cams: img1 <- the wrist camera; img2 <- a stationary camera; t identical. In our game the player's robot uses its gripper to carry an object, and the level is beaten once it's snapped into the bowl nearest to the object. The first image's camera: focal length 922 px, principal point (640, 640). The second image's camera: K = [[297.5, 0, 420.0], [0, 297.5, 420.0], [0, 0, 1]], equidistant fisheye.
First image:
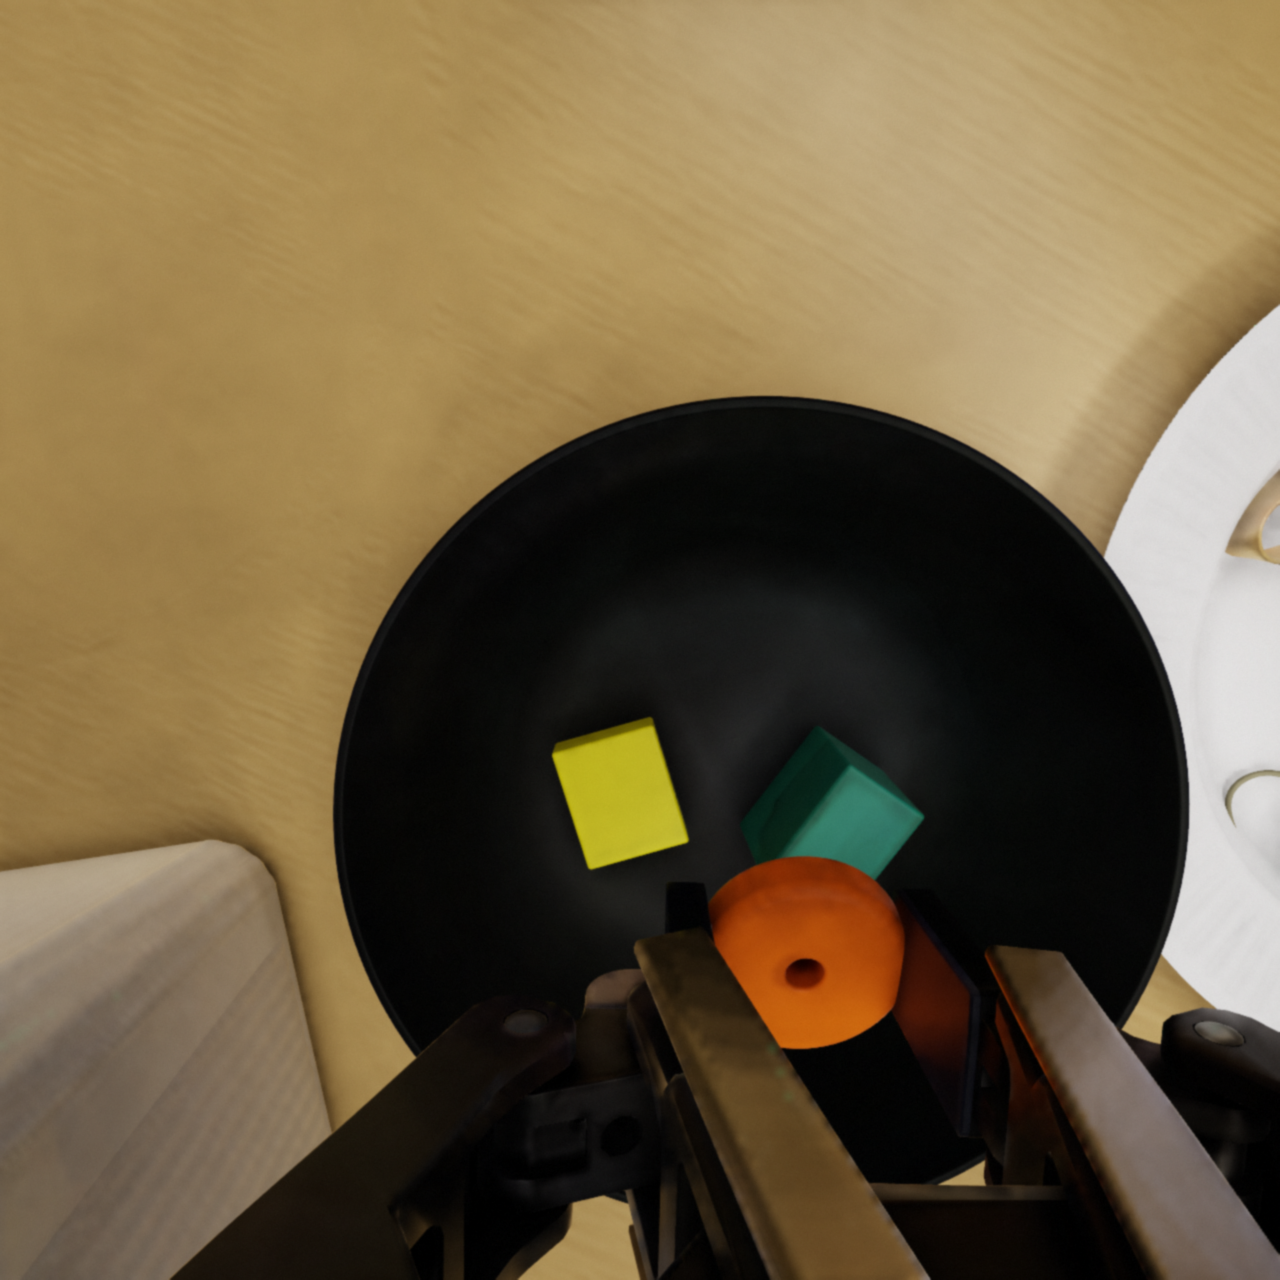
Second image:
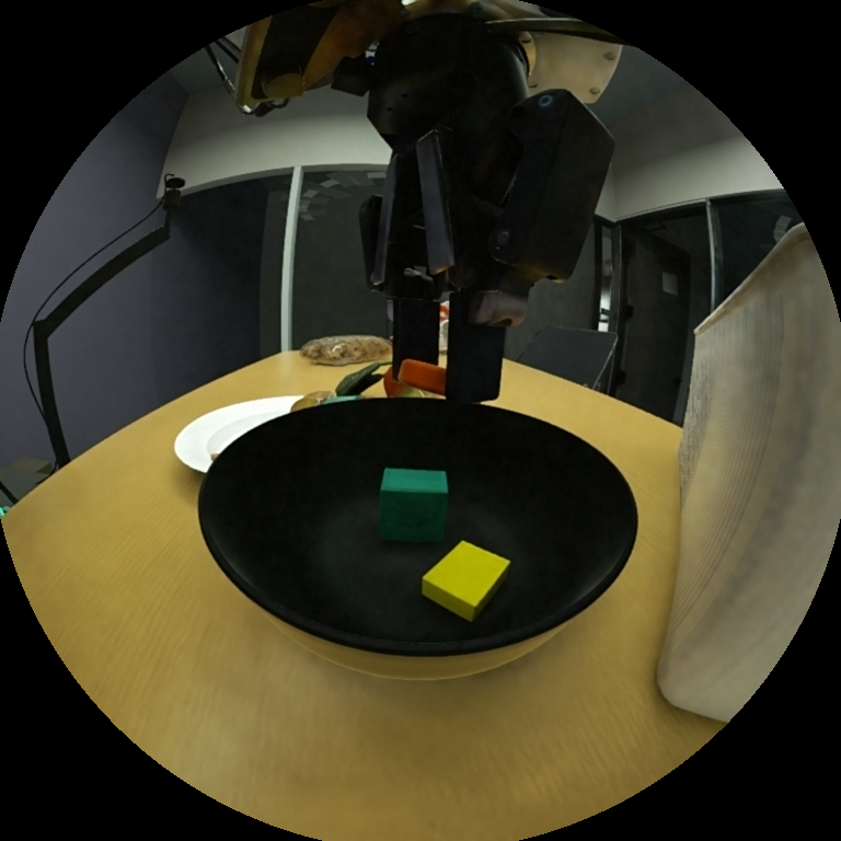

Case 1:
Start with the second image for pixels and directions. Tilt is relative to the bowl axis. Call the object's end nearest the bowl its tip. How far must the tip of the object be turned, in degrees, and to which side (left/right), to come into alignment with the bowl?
13 degrees, right
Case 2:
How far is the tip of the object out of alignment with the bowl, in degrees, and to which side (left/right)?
13 degrees, left
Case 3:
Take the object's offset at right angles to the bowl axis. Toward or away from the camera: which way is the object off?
Away from the camera
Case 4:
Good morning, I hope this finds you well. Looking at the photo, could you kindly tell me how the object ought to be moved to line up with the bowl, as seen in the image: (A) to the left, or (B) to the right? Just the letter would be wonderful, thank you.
A
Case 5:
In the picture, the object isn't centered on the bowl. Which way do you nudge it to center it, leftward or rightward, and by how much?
Leftward, 6.1 mm
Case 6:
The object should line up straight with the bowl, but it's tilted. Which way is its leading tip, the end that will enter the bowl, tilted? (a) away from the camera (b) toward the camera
b
